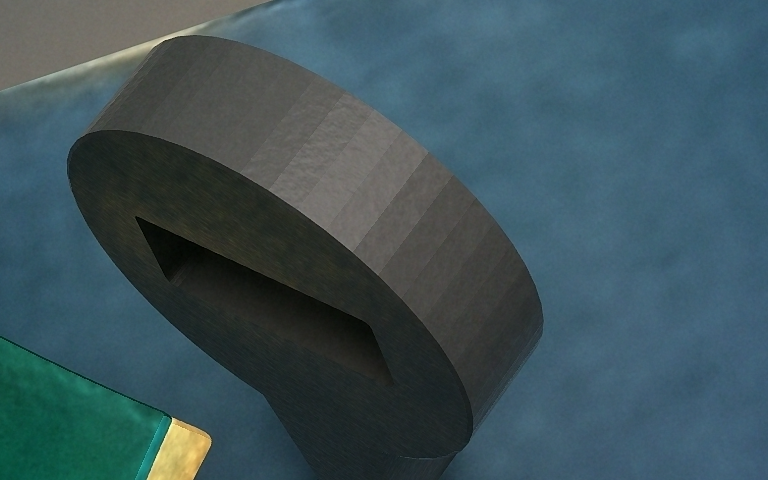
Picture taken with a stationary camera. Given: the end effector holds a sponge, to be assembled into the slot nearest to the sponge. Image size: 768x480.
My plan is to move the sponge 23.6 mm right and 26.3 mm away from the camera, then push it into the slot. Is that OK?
No. That move goes the wrong way. Swing the sponge's rear end 11° left and 15° towards the camera, pivoting on its leading end. Move the sponge 23.6 mm right and 26.3 mm towards the camera. Then slide it straight in.
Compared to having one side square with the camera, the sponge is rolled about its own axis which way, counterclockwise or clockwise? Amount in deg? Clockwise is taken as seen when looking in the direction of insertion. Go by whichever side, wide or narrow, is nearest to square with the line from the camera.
32° counterclockwise
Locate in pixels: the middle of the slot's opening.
(264, 302)
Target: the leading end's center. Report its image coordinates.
(81, 372)
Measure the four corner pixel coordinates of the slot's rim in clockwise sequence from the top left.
(133, 214), (370, 323), (398, 391), (167, 282)
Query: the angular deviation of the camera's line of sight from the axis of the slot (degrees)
70
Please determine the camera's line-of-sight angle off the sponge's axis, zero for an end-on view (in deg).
88
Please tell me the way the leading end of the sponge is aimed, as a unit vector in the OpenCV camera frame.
[0.44, -0.89, 0.12]
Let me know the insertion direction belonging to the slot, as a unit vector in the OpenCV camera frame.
[0.56, -0.74, 0.38]
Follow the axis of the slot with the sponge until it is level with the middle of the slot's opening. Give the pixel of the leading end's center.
(162, 270)
